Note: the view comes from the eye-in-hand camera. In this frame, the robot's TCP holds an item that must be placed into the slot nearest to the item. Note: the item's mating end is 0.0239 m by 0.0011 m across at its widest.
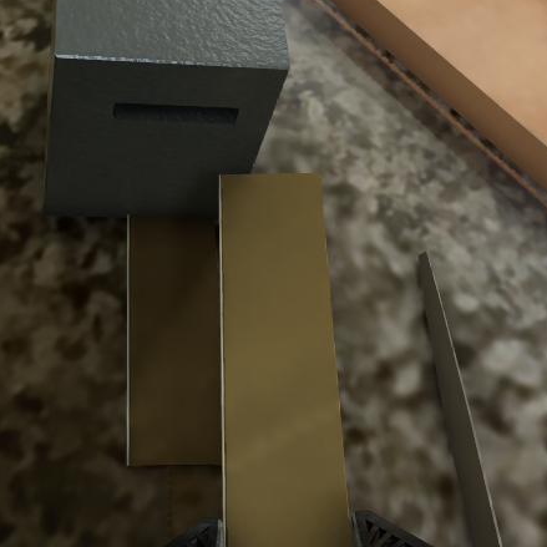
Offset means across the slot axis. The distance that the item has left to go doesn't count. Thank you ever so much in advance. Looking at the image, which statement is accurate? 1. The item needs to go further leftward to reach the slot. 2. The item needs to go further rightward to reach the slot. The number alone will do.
1
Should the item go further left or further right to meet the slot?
left
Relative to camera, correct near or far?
Near
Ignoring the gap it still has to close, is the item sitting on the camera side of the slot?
No
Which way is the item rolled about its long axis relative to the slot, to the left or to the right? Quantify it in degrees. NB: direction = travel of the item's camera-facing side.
11° left
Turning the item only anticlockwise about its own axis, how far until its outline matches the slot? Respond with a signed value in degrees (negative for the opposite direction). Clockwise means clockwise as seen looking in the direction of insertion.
-11
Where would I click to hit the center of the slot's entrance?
x=176, y=113
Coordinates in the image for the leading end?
x=269, y=174
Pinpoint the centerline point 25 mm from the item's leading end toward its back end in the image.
x=274, y=272
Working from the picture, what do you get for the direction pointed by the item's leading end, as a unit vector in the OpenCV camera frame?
[-0.02, -0.79, 0.61]
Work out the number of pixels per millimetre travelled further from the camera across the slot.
2.5
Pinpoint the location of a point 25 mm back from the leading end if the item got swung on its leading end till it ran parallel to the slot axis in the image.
x=281, y=271
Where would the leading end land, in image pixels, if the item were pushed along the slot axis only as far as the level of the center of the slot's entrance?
x=263, y=128
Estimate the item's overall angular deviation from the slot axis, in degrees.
4
